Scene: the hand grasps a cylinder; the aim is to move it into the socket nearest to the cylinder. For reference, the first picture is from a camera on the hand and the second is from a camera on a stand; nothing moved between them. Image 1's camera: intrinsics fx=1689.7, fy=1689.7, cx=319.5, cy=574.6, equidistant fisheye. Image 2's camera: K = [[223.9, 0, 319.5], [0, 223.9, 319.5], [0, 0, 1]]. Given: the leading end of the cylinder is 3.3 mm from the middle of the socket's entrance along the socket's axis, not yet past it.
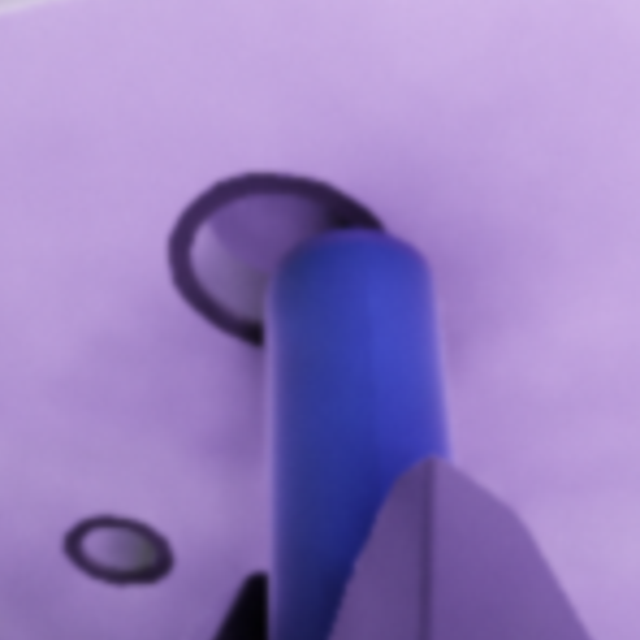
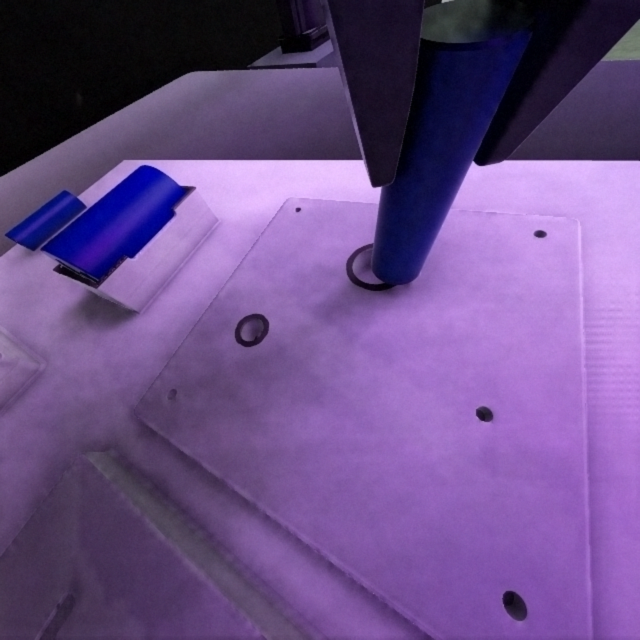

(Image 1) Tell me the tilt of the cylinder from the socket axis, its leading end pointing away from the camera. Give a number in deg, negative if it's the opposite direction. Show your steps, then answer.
If it were straight, the cylinder would be seen about 42° from end-on
It's seen about 41° from end-on
Its rear end leans 42 - 41 = 1° nearer to the camera, so its leading end points further from the camera
Answer: 1

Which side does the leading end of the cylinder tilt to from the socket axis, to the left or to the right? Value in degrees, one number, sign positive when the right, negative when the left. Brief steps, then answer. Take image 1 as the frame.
Leading end at [351, 290]
20 mm back along its center line: [361, 446]
If it were straight, that would be at [330, 447]
The difference has a component of 30.6 px to the right
At about 11.83 px/mm, that's 30.6 / 11.83 = 2.6 mm
Its rear end leans asin(2.6 / 20) = 7° that way, so its leading end points to the left
Answer: -7

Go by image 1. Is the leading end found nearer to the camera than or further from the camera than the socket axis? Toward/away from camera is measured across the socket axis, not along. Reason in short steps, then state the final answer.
Image 1: leading end at [351, 290], socket at [281, 264]
Image 2: leading end at [395, 265], socket at [376, 264]
Let g be the gap along the axis, d the offset away from image 1's camera, and s the offset to the right in image 1
s ≈ 6.9 mm
In image 1 it looks 1.2 mm out along the axis: 0.66 g + 0.75 d - 0.02 s = 1.2
In image 2 it looks -0.6 mm out along the axis: 0.67 g - 0.56 d - 0.49 s = -0.6
Solving: g = 3.3 mm, d = -1.1 mm
Answer: nearer

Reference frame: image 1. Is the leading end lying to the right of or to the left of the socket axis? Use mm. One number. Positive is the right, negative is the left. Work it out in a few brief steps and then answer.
Leading end at [351, 290], socket at [281, 264]
Gap along the axis ≈ 3.3 mm
Pushed straight in, it lands at [354, 267]
Its miss has a component of 72.9 px to the right
Scale that way ≈ 10.62 px/mm
Offset = 72.9 / 10.62 = 6.9 mm
Answer: 6.9
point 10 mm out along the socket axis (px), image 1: [268, 336]
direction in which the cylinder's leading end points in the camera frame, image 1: [-0.03, -0.78, 0.63]
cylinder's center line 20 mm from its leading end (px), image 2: [411, 213]
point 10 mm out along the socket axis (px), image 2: [376, 242]
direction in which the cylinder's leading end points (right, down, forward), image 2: [0.11, 0.42, 0.90]
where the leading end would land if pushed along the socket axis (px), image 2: [394, 272]

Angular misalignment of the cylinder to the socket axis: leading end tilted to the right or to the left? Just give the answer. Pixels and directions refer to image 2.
left
